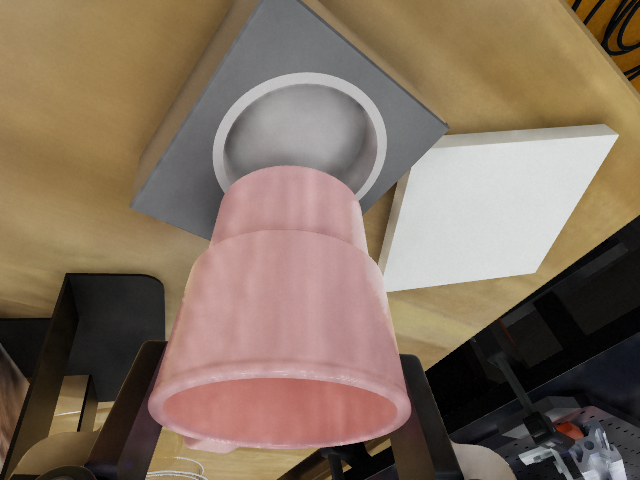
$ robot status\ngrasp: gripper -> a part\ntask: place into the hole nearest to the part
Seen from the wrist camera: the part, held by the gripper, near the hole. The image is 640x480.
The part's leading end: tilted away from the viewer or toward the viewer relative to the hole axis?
Toward

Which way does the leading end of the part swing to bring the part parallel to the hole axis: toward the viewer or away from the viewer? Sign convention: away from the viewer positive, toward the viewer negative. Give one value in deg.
+7.0

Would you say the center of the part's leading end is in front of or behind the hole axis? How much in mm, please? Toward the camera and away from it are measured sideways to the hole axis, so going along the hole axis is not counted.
Behind, 13 mm

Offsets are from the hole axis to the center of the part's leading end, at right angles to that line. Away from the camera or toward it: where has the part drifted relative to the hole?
Away from it

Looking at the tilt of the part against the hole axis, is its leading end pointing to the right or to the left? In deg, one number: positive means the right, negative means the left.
+11.5

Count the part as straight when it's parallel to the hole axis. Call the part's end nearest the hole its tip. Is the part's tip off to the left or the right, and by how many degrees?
The right, 11.5°

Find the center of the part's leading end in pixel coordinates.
(291, 216)

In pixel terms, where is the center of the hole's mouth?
(302, 159)

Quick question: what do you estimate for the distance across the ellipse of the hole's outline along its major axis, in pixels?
156 px

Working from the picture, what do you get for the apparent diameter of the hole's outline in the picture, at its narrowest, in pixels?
133 px

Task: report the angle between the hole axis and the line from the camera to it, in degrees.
33.6°

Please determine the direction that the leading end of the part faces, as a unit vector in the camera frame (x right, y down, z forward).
[-0.01, -0.79, 0.61]

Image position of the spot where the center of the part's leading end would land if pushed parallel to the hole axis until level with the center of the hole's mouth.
(287, 196)

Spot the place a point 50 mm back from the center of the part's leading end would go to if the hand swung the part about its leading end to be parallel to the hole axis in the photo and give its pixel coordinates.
(318, 341)
